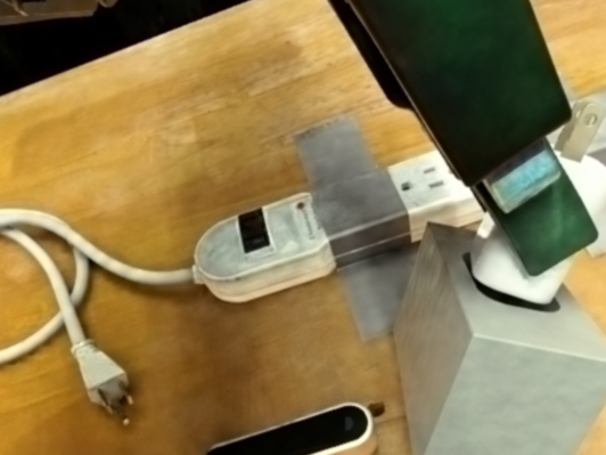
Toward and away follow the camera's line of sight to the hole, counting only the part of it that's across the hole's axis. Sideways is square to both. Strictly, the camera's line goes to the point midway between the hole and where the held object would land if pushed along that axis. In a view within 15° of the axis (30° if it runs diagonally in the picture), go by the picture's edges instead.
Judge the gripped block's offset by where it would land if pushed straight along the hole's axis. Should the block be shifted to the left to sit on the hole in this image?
No
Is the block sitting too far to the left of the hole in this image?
Yes
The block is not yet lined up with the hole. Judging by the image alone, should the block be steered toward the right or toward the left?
Toward the right
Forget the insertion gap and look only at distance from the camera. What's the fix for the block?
Move it toward the camera.
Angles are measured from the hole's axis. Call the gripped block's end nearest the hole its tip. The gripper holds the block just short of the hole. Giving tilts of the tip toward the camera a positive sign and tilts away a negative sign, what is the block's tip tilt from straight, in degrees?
+1.9°
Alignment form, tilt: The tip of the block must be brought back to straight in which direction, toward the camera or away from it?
The tip must be brought back 1.9° away from the camera.
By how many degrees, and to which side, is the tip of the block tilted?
3.4° to the left
